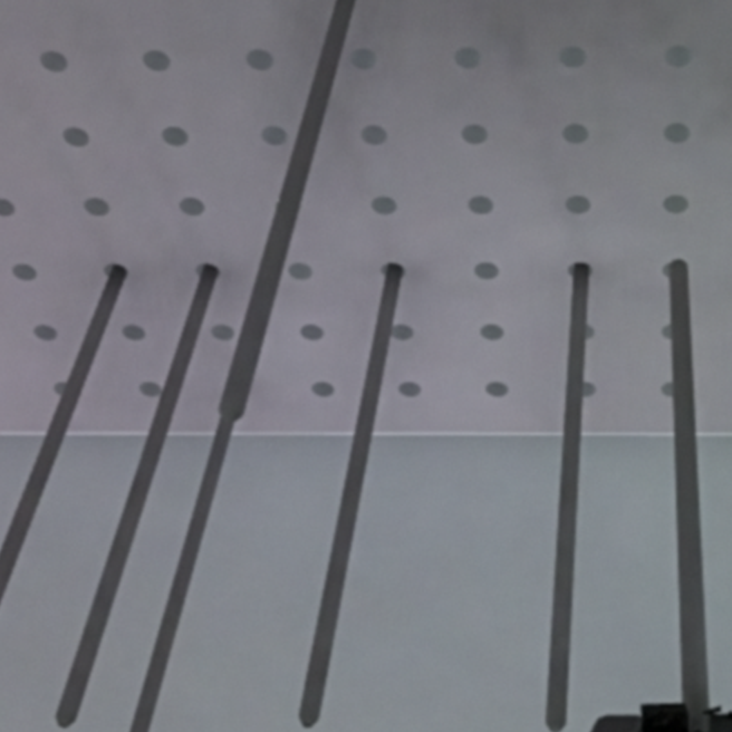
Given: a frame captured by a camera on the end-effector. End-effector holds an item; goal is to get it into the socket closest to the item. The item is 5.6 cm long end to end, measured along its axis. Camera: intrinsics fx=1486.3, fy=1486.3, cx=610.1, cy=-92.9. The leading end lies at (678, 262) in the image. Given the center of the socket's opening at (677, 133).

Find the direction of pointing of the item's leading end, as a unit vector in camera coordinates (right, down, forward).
[0.02, -0.40, 0.92]
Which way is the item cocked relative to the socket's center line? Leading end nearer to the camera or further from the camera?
further
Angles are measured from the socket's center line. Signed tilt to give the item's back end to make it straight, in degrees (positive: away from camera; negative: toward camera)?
+11°
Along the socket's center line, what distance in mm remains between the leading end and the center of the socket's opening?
16.2 mm
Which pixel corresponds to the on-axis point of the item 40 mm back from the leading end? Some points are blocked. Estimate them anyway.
(693, 649)
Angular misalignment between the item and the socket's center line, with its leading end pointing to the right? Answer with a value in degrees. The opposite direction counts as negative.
-1
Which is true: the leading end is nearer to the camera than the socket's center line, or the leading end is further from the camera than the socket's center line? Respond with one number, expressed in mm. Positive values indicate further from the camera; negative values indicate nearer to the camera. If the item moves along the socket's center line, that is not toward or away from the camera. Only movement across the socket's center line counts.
0.4
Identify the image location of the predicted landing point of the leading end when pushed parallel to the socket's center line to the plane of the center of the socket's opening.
(676, 136)
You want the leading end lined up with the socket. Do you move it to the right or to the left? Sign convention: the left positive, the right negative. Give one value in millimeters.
-0.1
